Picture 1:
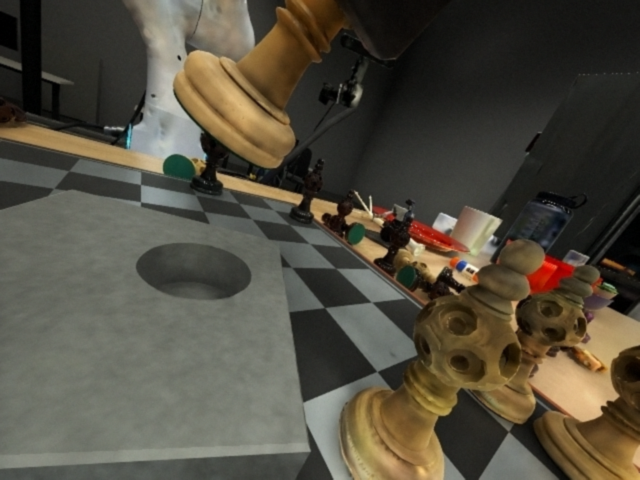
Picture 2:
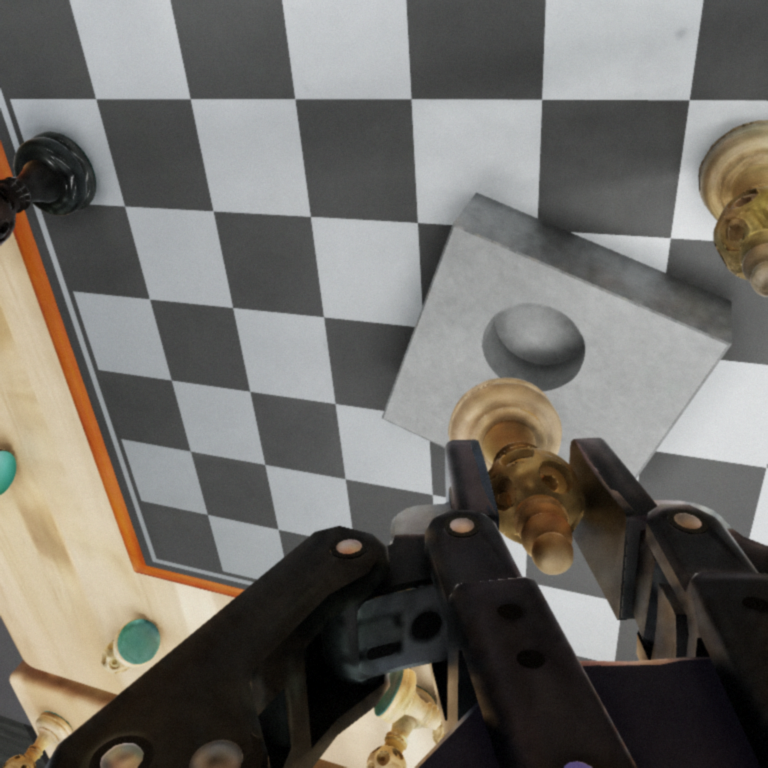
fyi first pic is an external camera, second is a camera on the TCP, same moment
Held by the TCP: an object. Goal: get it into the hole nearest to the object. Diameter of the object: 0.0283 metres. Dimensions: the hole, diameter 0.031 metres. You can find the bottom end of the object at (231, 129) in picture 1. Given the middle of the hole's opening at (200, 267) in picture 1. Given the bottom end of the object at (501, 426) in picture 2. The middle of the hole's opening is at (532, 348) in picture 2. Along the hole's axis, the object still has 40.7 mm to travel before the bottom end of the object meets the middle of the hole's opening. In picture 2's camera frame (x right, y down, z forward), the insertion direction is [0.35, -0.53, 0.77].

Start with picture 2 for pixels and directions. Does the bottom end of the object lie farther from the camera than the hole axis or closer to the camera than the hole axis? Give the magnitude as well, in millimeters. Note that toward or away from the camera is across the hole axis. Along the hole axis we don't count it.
Farther, 0.5 mm
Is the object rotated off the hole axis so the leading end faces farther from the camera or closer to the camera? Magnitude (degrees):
Farther, 20°
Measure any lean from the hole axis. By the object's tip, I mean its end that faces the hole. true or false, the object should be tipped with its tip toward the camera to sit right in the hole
true
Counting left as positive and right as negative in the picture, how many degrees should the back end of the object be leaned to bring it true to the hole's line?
15°
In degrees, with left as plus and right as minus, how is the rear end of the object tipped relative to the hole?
-15°
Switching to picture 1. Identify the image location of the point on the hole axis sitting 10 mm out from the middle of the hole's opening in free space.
(207, 238)
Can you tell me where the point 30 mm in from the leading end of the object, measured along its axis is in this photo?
(312, 14)
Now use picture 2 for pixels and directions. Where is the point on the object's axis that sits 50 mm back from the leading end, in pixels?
(533, 518)
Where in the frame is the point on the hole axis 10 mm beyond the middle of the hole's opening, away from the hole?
(525, 365)
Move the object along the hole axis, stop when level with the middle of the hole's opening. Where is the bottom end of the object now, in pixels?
(532, 349)
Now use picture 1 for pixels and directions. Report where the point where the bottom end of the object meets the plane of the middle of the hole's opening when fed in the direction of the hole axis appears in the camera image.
(199, 266)
